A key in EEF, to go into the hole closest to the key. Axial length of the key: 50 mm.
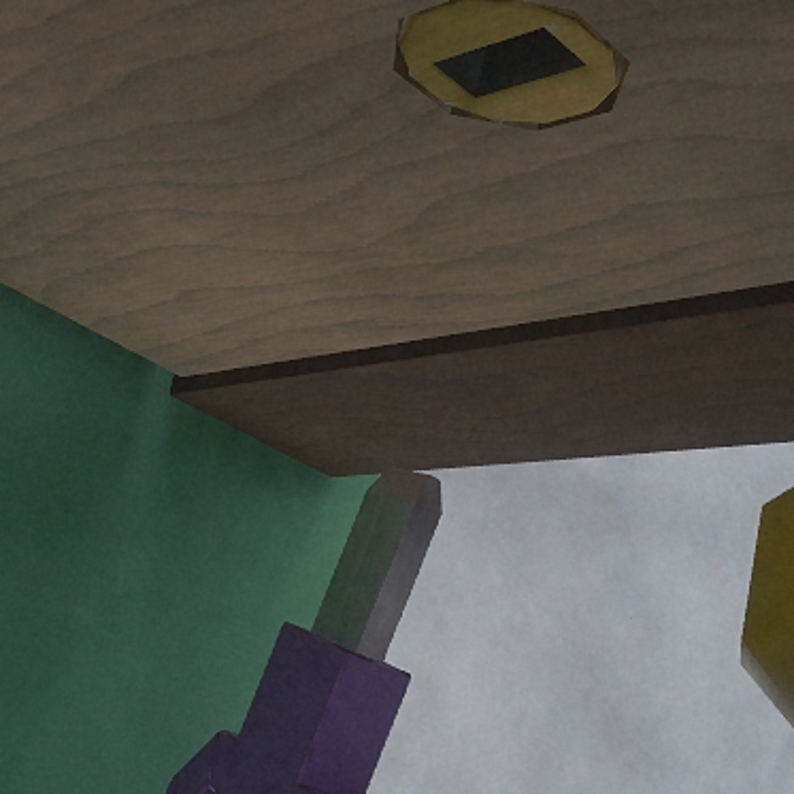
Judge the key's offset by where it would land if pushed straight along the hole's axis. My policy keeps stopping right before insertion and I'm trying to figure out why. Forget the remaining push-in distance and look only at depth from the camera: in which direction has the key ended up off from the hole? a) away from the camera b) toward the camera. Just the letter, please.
a
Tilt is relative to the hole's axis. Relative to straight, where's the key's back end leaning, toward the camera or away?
It's leaning away from the camera.
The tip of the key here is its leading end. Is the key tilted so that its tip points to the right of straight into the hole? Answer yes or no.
yes
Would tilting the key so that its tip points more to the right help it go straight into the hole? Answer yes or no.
no
